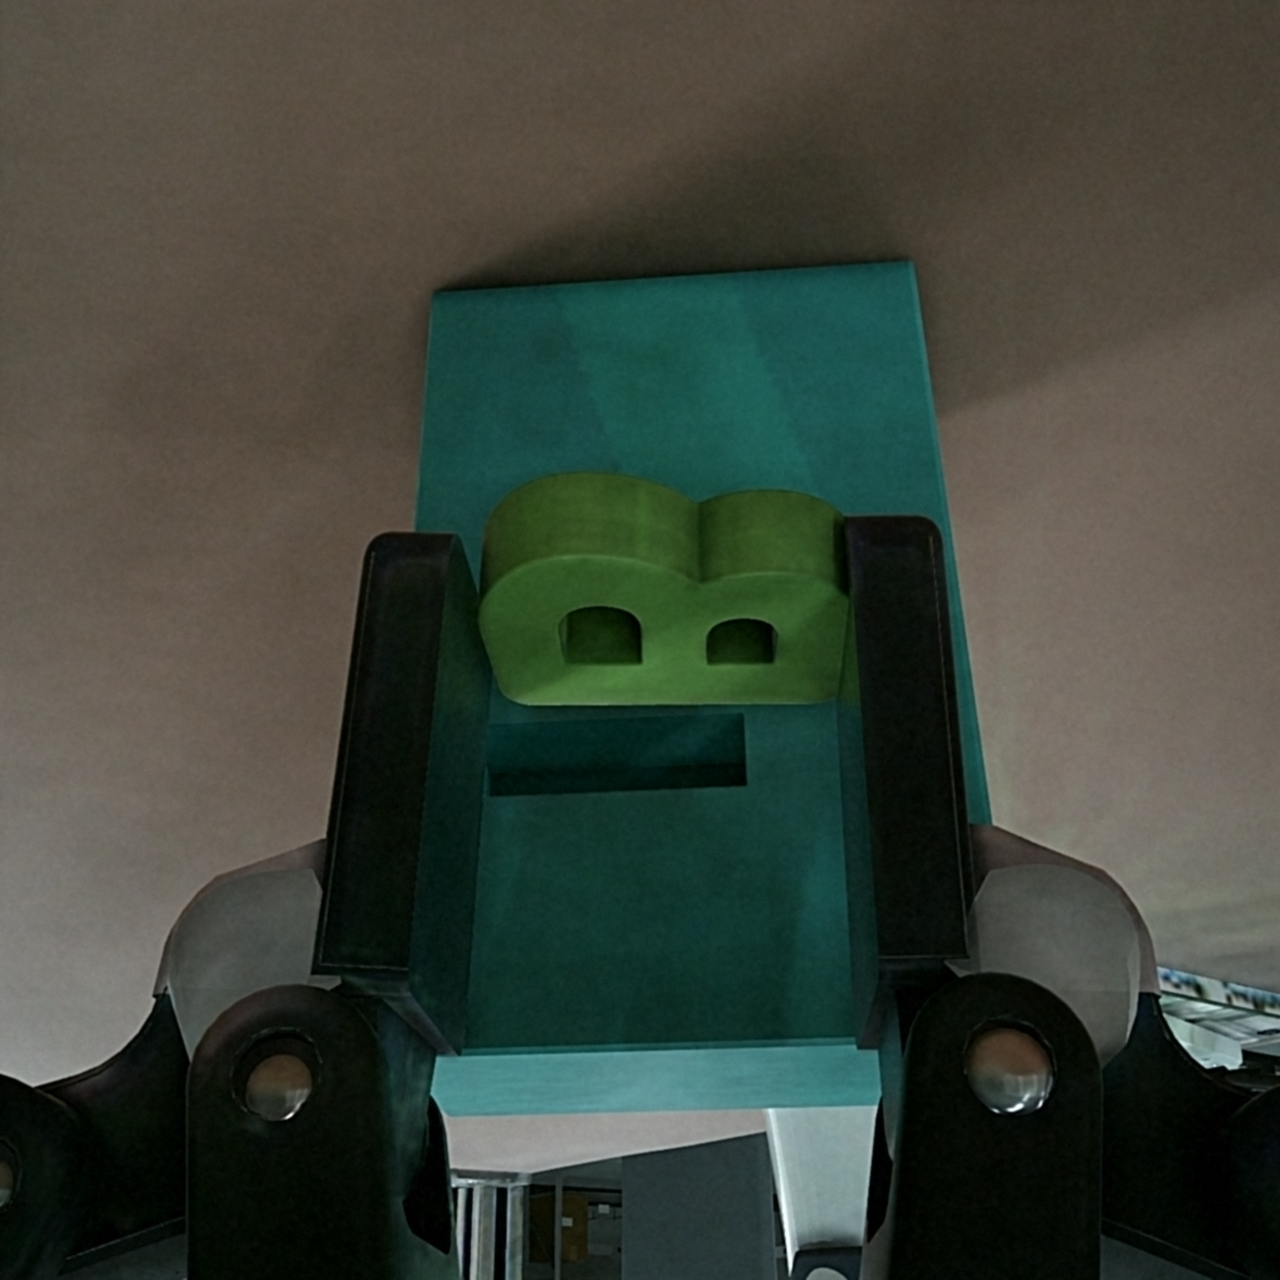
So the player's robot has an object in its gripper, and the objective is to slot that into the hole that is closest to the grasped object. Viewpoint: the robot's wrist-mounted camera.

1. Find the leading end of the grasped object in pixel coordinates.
(671, 666)
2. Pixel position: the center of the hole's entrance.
(605, 754)
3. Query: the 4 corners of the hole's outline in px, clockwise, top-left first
(467, 725), (743, 712), (747, 785), (464, 797)
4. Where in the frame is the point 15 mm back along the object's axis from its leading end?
(671, 580)
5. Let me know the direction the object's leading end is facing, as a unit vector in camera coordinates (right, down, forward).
[0.02, 0.49, 0.87]
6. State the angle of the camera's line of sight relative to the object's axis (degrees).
28
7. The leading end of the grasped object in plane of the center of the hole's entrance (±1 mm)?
no
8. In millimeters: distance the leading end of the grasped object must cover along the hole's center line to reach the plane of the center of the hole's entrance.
30.6 mm
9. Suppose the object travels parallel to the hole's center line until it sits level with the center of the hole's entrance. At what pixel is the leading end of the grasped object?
(688, 788)
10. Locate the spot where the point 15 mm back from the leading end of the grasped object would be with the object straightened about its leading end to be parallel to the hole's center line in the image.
(660, 585)
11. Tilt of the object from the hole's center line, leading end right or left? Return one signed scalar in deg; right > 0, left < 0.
-4
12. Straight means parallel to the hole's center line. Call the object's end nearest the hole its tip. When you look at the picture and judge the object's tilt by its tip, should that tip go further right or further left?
The tip should go further right.
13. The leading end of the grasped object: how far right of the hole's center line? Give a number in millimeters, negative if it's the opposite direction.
8.5
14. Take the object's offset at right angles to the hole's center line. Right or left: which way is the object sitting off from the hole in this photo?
right
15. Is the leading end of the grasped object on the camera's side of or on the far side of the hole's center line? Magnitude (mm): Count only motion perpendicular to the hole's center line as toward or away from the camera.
6.0 mm to the camera's side
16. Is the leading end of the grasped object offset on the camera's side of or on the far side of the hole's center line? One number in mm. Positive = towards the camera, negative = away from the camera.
6.0
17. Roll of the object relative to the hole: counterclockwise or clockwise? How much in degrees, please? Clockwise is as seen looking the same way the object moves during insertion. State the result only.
1 degree clockwise
